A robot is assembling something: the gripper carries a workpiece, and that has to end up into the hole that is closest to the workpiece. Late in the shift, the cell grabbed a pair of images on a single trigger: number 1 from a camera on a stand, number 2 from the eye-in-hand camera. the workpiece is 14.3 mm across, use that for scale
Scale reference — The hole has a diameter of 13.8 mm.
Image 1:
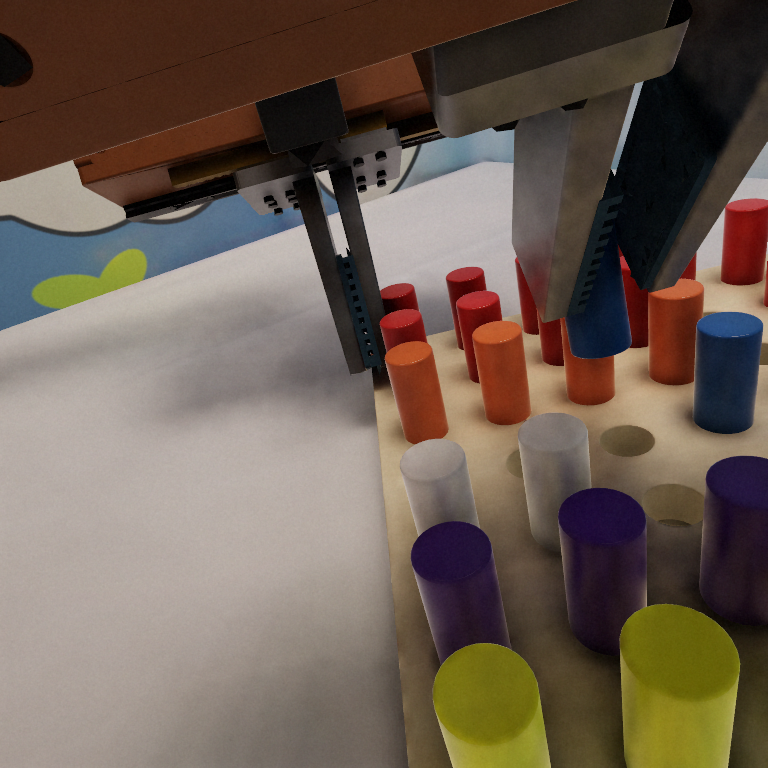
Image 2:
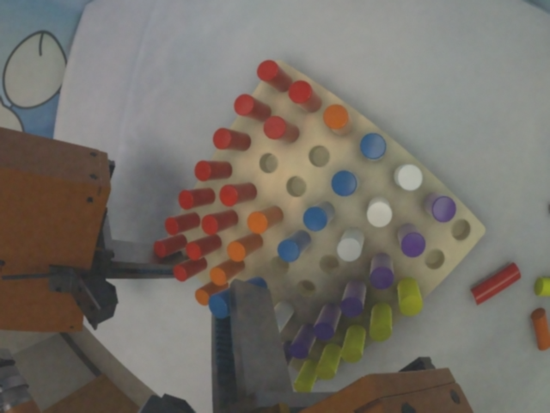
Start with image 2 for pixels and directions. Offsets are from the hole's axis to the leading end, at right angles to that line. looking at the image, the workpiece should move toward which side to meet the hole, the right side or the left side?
the right side
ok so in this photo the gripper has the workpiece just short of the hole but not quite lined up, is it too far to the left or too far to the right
too far to the left
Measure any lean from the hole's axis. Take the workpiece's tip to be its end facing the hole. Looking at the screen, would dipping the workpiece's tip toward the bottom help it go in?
No
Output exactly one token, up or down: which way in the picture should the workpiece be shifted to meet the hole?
up
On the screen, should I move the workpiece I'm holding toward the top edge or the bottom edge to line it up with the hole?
top
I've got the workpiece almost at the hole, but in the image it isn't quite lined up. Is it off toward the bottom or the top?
bottom
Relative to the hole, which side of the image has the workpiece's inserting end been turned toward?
Right
